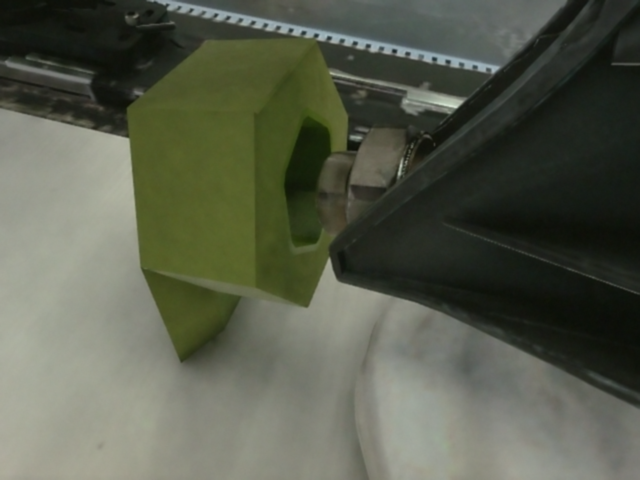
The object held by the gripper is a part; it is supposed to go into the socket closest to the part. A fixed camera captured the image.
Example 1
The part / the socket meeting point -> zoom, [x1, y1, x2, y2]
[140, 30, 450, 340]
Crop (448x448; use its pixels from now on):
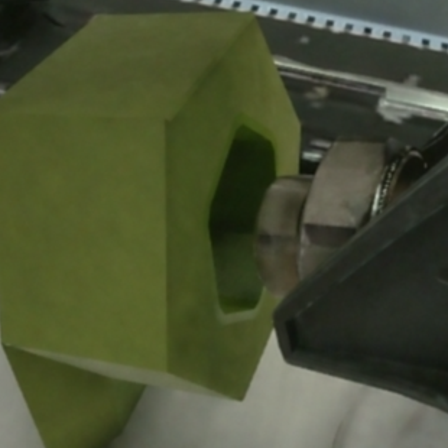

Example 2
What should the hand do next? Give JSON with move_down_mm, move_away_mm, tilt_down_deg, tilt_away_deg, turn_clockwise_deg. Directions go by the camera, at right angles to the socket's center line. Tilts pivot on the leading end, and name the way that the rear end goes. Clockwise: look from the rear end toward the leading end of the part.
{"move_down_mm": -1.7, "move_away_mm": 4.0, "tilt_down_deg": 0, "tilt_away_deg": 9, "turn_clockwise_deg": 0}
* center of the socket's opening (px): (249, 223)
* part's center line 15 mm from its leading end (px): (343, 240)

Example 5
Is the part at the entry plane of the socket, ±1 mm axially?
no
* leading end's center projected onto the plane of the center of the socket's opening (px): (242, 230)
